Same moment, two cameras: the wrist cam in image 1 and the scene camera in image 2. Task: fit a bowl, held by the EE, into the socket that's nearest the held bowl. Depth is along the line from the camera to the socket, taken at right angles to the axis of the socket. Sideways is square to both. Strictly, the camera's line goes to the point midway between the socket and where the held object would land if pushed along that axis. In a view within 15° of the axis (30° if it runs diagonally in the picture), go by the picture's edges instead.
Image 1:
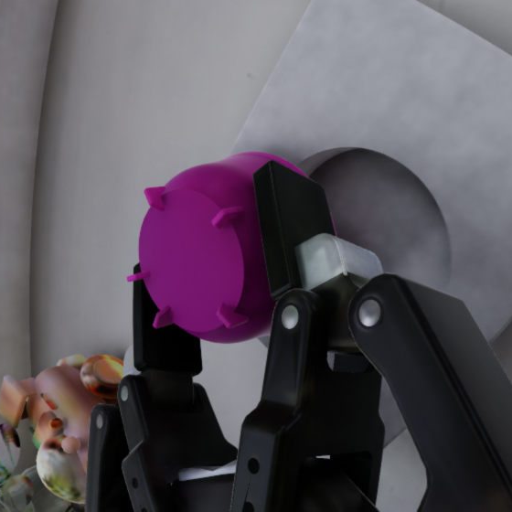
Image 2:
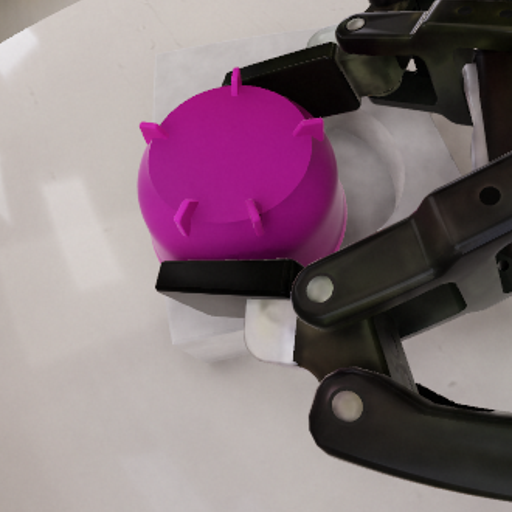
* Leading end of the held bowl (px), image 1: [254, 245]
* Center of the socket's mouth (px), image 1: [347, 252]
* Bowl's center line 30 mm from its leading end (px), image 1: [189, 260]
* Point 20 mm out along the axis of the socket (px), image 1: [315, 266]
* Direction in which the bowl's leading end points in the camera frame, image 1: [0.57, -0.01, 0.82]
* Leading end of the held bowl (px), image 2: [245, 210]
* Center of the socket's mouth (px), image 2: [311, 165]
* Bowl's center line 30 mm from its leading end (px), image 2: [228, 149]
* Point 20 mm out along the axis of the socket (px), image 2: [312, 127]
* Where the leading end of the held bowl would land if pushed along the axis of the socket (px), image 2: [249, 222]
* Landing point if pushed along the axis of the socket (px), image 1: [267, 241]
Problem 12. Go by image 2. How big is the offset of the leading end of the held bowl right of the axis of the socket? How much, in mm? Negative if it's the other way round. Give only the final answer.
-22.2
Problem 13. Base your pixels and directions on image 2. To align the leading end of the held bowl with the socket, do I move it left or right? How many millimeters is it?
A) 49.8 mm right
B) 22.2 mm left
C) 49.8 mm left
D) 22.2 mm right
D
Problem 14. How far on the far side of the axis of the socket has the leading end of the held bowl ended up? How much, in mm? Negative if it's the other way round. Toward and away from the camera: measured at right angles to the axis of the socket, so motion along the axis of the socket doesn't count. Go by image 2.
-18.7
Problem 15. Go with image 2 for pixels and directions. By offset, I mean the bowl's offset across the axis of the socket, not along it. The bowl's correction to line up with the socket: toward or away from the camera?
Away
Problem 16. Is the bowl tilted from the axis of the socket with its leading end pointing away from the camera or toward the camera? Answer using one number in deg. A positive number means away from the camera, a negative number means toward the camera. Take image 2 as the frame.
0
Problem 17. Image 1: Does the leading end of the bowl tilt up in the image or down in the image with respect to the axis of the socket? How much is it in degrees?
Down, 1°
